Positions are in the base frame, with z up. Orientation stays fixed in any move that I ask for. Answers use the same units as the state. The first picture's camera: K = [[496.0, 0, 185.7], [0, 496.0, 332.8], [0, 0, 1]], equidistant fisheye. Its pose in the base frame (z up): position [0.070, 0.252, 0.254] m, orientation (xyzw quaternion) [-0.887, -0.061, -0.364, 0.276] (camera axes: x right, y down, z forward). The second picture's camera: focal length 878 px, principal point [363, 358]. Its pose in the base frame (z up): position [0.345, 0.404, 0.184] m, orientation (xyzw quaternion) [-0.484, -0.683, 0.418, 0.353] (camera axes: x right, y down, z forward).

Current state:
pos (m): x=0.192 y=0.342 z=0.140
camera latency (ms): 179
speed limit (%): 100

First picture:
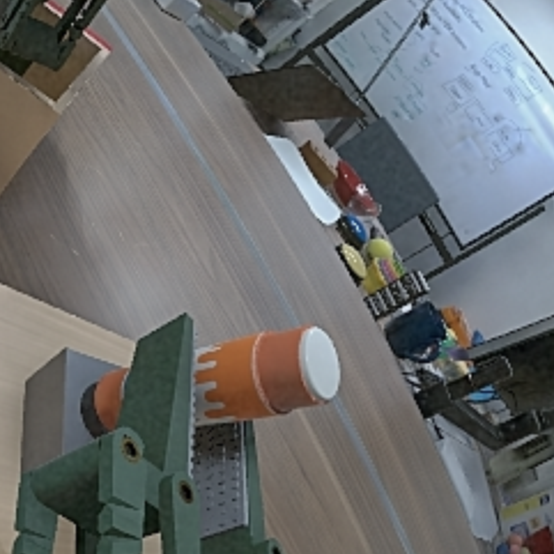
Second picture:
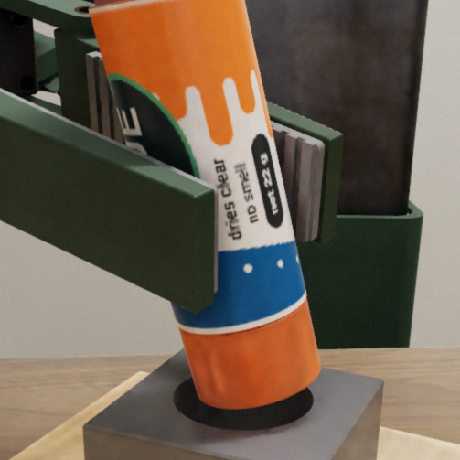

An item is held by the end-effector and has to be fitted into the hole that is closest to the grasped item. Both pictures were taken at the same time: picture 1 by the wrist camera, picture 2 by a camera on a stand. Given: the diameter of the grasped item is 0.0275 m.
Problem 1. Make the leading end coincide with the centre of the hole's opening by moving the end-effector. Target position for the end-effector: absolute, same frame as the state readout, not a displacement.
x=0.191 y=0.338 z=0.134
